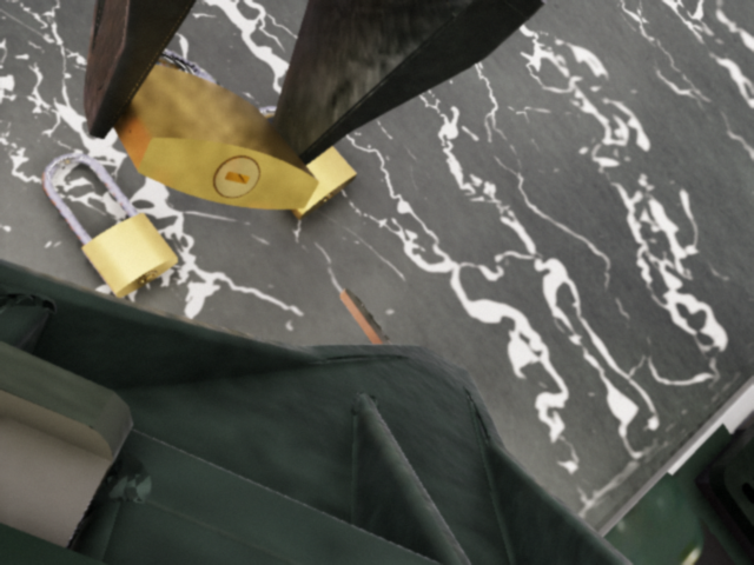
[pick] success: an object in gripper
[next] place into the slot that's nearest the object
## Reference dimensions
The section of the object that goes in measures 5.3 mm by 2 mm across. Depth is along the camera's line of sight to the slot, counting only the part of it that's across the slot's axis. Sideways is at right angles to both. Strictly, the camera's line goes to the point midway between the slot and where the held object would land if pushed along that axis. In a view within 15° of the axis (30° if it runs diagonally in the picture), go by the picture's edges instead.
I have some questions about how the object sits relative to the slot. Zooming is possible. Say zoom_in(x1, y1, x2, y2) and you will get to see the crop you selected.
zoom_in(140, 120, 420, 400)
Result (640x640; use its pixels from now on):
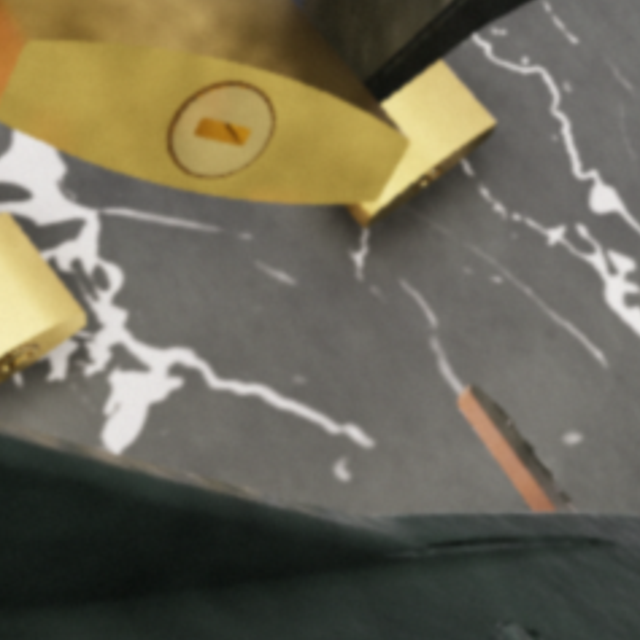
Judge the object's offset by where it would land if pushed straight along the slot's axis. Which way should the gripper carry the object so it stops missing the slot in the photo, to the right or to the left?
It should carry it to the left.
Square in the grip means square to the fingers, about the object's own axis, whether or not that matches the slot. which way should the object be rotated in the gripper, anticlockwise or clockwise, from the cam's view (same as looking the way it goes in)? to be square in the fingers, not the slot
anticlockwise
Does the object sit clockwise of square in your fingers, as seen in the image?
Yes
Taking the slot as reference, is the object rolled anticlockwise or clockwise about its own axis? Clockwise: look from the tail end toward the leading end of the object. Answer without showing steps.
clockwise
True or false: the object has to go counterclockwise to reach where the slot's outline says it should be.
True.
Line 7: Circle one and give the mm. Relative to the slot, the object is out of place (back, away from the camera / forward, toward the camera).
Back, away from the camera, 4 mm
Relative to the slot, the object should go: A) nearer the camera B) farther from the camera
A
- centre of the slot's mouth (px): (222, 132)
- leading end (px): (467, 391)
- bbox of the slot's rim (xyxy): [192, 116, 252, 146]
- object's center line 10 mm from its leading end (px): (520, 464)
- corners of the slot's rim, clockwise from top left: (201, 116), (252, 128), (243, 146), (192, 135)
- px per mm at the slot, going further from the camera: 7.4
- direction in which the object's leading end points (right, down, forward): [-0.49, -0.62, 0.61]
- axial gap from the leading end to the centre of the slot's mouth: 43 mm
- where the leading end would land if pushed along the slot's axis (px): (272, 134)
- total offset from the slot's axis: 6 mm
